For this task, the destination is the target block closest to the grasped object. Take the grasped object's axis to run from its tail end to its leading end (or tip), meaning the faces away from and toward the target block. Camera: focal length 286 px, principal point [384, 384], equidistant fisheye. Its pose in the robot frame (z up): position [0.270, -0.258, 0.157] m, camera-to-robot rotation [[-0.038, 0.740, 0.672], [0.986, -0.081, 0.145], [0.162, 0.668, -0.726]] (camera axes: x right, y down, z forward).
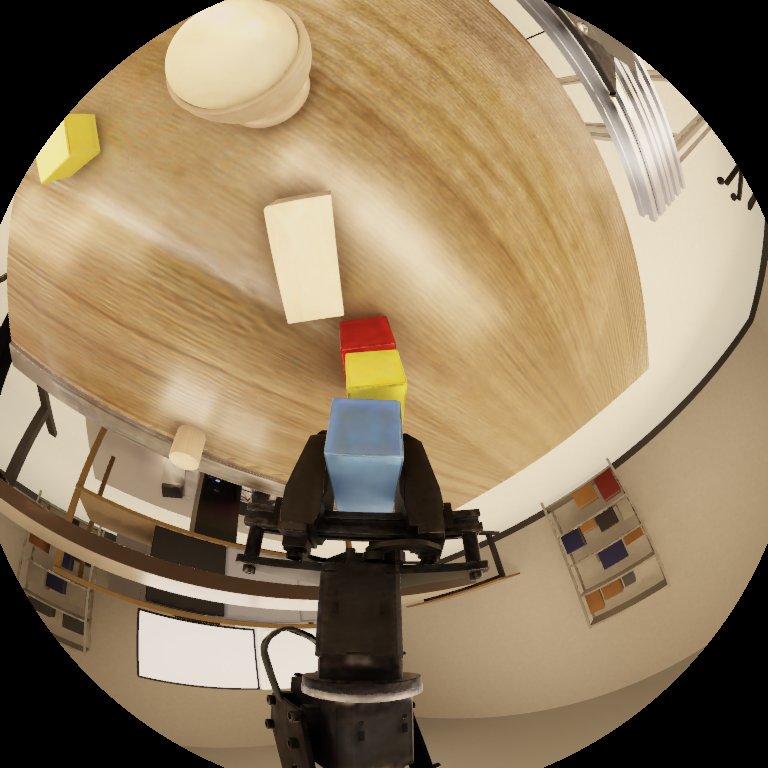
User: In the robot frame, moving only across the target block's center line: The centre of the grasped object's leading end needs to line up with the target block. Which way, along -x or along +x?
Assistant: +x
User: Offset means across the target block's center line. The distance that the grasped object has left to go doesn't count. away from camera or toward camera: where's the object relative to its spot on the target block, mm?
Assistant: toward camera, 3 mm
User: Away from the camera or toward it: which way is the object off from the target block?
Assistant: toward
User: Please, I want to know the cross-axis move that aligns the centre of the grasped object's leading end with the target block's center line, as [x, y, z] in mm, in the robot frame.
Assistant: [2.1, 6.8, 0.0]
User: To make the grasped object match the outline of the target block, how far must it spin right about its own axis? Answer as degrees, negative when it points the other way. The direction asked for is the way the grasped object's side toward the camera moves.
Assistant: -1
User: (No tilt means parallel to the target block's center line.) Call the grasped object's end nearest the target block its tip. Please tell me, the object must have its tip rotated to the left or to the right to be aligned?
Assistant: To the left.
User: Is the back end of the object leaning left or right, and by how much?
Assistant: Left, 9°
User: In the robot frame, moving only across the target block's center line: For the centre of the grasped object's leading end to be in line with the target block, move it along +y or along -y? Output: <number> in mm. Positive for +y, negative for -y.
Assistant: 7
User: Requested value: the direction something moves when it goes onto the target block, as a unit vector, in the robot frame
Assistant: [0.00, 0.00, -1.00]
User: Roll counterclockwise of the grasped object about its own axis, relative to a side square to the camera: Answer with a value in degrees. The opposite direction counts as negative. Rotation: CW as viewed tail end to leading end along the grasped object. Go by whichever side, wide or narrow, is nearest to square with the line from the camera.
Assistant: 1
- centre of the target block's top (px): [376, 426]
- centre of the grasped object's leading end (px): [366, 438]
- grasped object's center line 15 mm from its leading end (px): [365, 463]
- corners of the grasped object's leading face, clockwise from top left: [332, 397], [401, 399], [391, 468], [340, 466]
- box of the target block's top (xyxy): [346, 383, 409, 459]
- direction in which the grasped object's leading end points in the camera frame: [0.00, -0.68, 0.73]
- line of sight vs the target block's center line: 52 deg
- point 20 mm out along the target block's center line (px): [382, 457]
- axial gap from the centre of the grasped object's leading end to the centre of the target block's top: 9 mm
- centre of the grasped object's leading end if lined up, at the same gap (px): [379, 440]
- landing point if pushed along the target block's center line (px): [364, 425]
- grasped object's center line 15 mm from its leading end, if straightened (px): [370, 463]
